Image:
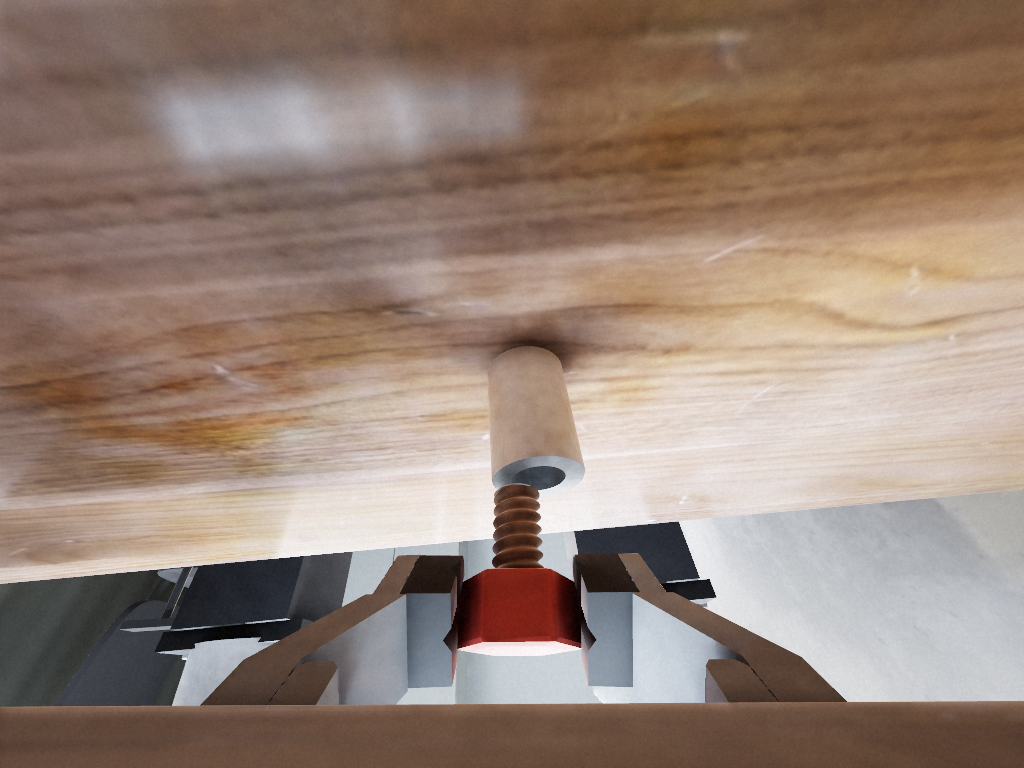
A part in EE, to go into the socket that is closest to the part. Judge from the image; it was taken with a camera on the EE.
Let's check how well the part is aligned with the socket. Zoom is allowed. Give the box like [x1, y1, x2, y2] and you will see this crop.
[410, 440, 690, 720]
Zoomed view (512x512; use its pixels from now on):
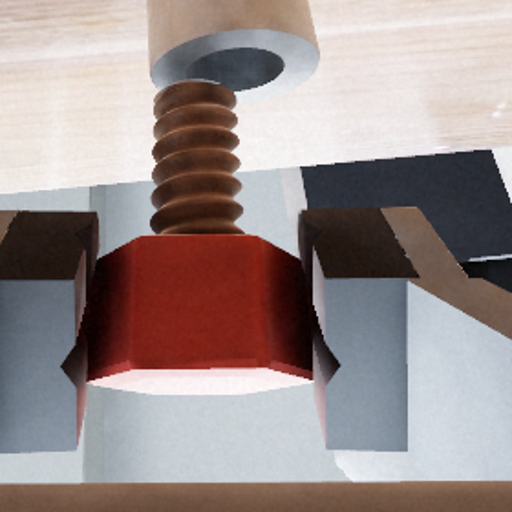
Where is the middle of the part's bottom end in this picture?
[195, 94]
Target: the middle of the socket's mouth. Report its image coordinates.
[235, 71]
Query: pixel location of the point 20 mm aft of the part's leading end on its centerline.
[197, 244]
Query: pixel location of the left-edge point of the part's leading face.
[153, 96]
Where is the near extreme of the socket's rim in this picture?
[234, 48]
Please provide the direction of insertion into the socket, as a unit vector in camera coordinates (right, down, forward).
[-0.07, -0.76, 0.65]
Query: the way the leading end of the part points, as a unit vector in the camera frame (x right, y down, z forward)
[0.00, -0.74, 0.67]
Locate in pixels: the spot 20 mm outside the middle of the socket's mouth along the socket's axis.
[254, 214]
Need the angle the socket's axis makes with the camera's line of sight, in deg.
65
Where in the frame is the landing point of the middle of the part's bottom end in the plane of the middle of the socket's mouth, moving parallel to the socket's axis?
[193, 75]
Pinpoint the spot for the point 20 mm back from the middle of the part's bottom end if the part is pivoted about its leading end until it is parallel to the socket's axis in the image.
[208, 245]
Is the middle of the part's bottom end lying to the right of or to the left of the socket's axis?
left
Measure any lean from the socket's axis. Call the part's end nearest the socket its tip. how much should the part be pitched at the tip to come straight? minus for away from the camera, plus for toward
+2°
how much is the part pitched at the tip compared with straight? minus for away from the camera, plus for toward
-2°
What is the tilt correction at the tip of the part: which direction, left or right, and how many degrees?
Left, 4°
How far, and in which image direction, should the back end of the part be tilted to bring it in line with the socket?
4° to the right
